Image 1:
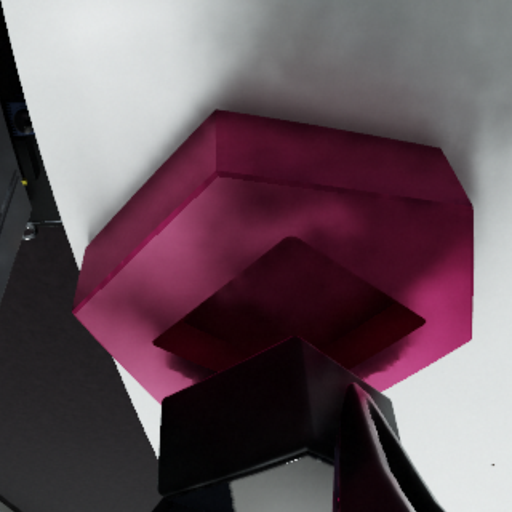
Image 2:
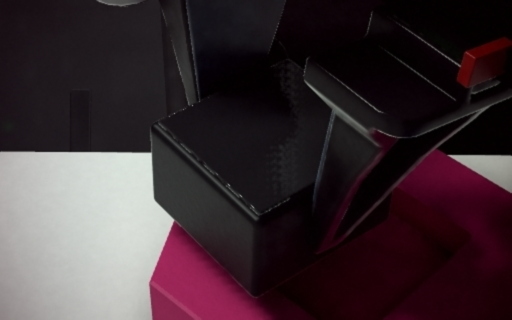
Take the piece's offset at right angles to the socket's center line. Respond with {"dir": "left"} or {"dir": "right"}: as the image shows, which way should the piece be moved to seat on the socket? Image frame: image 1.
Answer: {"dir": "right"}
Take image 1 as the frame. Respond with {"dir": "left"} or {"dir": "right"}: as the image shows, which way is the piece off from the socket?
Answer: {"dir": "left"}
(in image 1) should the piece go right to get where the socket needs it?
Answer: yes
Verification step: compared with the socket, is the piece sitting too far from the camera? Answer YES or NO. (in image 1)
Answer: YES
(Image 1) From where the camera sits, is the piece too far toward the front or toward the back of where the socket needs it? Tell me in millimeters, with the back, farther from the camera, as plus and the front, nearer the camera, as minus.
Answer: +21.0 mm
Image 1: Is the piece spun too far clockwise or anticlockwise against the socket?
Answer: clockwise
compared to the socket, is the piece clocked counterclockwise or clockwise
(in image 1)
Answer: clockwise
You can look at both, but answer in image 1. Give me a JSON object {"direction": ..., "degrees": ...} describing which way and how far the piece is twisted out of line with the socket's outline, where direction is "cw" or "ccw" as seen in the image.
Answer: {"direction": "cw", "degrees": 7.9}
